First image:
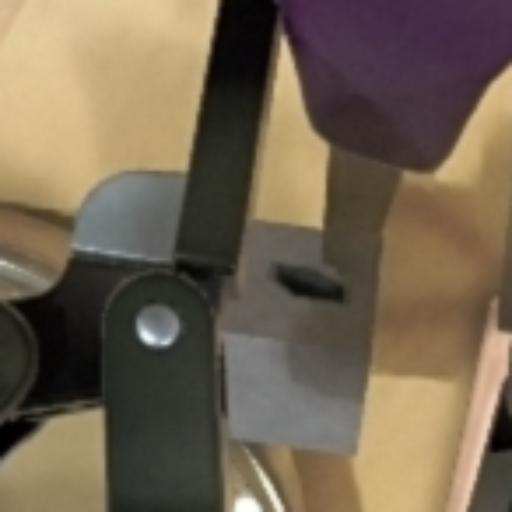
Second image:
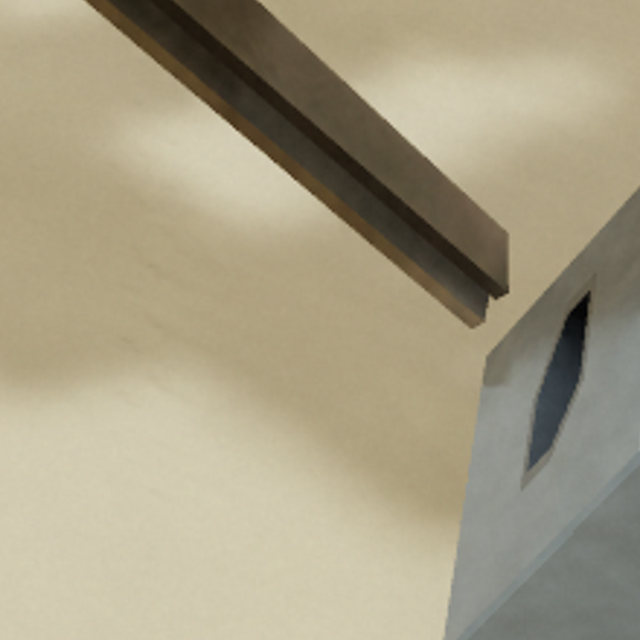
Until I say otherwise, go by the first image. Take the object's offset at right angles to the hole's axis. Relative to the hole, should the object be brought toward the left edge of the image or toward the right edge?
It should be brought toward the left edge.

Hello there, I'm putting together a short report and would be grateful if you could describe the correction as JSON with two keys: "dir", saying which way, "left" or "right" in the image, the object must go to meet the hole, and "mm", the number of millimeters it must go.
{"dir": "left", "mm": 6.7}

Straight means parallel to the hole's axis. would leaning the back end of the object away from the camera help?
yes
